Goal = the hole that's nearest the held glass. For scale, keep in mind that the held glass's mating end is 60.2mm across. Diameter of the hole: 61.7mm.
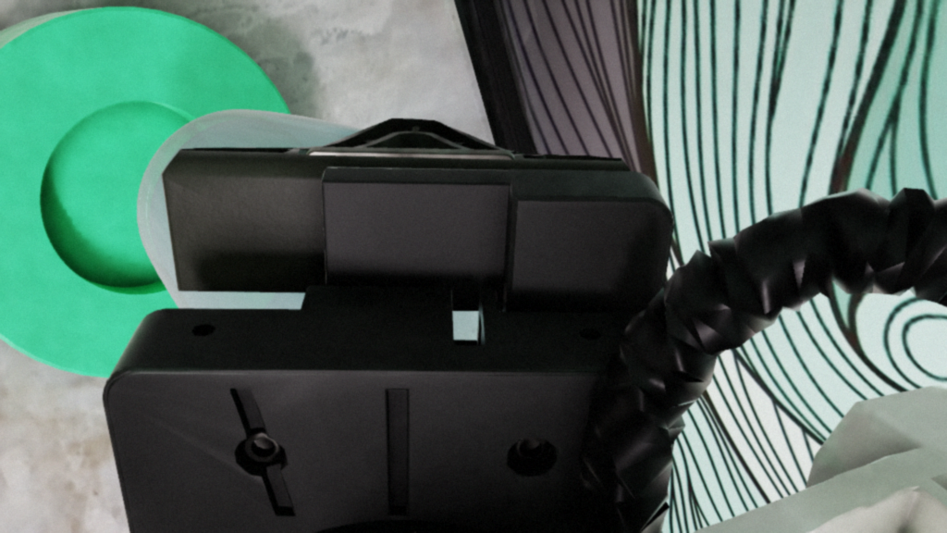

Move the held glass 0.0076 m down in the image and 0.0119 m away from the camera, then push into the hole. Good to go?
Not yet. That move goes the wrong way. Swing the held glass's tail end 9 degrees up in the image and 5 degrees towards the camera, pivoting on its leading end. Move the held glass 0.0076 m down in the image and 0.0119 m towards the camera. Then guide it straight in.
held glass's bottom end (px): (228, 200)
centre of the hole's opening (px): (145, 199)
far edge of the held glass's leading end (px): (301, 224)
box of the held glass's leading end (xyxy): [134, 108, 309, 287]
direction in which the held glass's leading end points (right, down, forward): [-0.65, -0.35, 0.67]
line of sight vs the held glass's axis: 32 degrees
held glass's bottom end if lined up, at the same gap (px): (183, 213)
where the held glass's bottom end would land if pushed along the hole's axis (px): (187, 188)
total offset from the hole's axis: 0.0141 m
